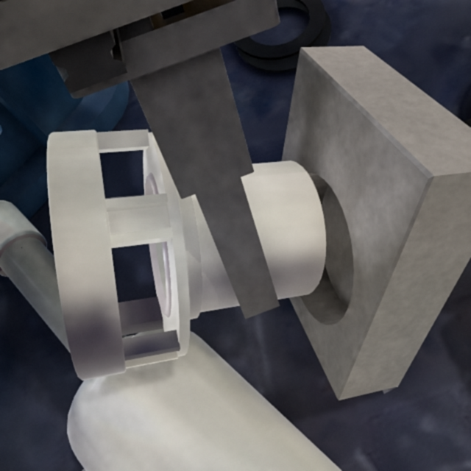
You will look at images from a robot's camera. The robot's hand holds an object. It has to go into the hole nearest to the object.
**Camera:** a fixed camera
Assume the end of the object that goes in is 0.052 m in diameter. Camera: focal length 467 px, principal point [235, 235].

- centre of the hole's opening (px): [314, 249]
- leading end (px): [295, 228]
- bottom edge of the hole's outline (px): [325, 324]
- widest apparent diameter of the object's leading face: 134 px
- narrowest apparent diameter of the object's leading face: 53 px
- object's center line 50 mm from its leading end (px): [167, 244]
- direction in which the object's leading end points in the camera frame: [0.96, -0.12, 0.26]
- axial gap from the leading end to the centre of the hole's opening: 4.5 mm
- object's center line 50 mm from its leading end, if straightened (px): [167, 244]
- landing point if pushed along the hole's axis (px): [306, 226]

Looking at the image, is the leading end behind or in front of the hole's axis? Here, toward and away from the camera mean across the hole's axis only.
behind

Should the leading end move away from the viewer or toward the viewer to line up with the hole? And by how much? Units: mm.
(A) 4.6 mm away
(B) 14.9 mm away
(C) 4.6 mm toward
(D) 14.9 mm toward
C

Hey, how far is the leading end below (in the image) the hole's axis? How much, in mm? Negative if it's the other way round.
-9.0

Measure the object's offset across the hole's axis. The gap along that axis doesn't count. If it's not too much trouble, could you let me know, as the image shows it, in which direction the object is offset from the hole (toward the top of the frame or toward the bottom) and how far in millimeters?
Toward the top of the frame, 9.0 mm

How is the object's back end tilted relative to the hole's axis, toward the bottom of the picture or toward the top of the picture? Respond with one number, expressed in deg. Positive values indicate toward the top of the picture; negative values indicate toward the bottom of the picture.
0
